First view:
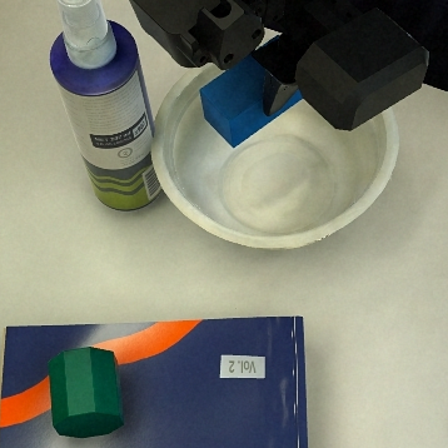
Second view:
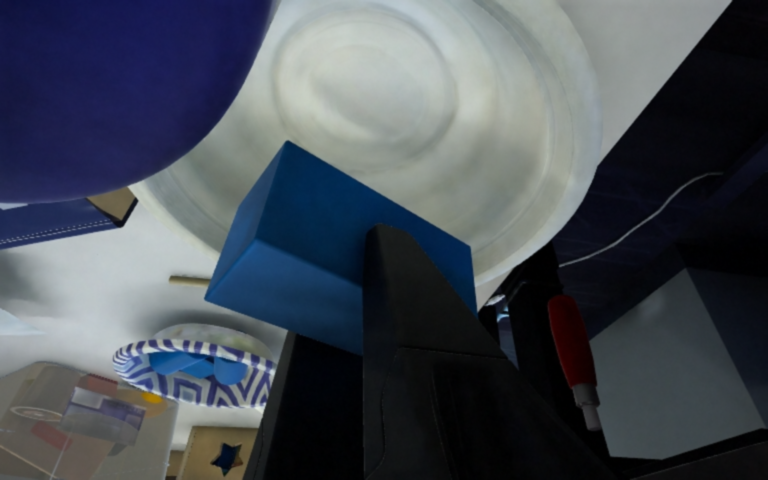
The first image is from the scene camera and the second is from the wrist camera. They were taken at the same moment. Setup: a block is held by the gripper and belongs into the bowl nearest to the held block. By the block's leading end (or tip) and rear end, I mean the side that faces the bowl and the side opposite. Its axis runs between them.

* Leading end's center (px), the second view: [359, 226]
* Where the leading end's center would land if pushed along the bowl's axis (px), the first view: [258, 129]
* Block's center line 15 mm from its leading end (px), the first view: [255, 91]

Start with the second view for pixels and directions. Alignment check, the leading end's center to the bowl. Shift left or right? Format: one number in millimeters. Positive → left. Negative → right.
3.1

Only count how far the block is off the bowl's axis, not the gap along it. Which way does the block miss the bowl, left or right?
right

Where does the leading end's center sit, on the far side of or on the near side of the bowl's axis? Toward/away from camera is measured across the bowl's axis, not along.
Near side

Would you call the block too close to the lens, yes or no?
Yes
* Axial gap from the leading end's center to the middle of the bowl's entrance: 24.6 mm
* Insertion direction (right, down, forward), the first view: [0.06, 0.39, 0.92]
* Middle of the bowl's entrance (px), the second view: [352, 191]
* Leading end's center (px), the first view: [257, 106]
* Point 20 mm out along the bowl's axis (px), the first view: [272, 119]

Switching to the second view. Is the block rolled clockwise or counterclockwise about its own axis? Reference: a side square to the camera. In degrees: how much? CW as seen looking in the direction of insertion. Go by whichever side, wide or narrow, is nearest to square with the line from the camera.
30.4° clockwise
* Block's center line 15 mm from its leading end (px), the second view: [354, 270]
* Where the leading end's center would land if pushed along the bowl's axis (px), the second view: [364, 168]
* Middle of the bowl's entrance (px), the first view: [273, 138]
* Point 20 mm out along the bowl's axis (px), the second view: [347, 237]
